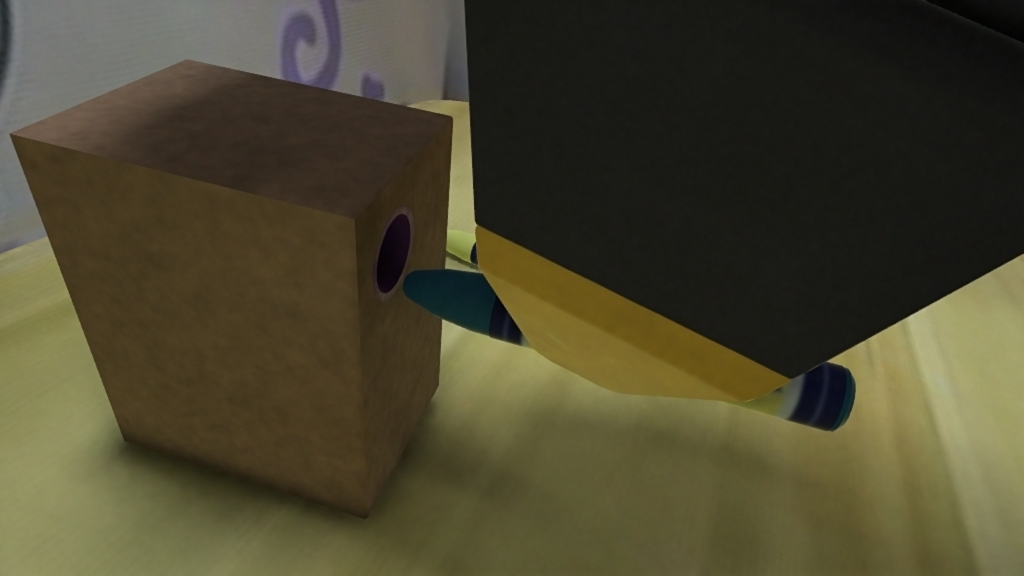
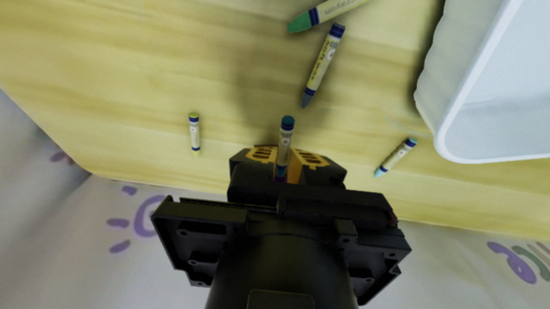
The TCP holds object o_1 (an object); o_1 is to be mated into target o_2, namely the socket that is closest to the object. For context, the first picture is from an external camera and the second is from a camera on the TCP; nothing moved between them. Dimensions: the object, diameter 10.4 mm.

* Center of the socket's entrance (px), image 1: (394, 253)
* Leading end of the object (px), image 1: (406, 282)
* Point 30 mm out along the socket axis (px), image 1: (565, 297)
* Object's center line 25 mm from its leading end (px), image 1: (545, 320)
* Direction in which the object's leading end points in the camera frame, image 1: [-0.95, -0.25, 0.18]
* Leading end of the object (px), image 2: (280, 176)
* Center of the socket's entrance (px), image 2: (279, 181)
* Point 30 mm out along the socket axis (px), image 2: (281, 162)
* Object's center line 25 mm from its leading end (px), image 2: (282, 160)
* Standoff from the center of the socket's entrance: 2.7 mm
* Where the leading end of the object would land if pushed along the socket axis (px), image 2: (279, 177)
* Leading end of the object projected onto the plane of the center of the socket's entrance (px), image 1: (392, 279)

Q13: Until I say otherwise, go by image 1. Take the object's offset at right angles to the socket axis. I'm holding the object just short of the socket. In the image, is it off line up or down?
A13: down

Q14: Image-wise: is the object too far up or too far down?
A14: Too far down

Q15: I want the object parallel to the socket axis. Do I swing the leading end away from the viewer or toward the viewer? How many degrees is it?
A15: Toward, 1 deg

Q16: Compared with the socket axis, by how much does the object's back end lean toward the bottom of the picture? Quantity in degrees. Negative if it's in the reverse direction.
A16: 0

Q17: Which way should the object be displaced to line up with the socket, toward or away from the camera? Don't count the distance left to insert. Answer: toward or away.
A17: toward

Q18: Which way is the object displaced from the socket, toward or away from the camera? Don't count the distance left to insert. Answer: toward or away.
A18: away
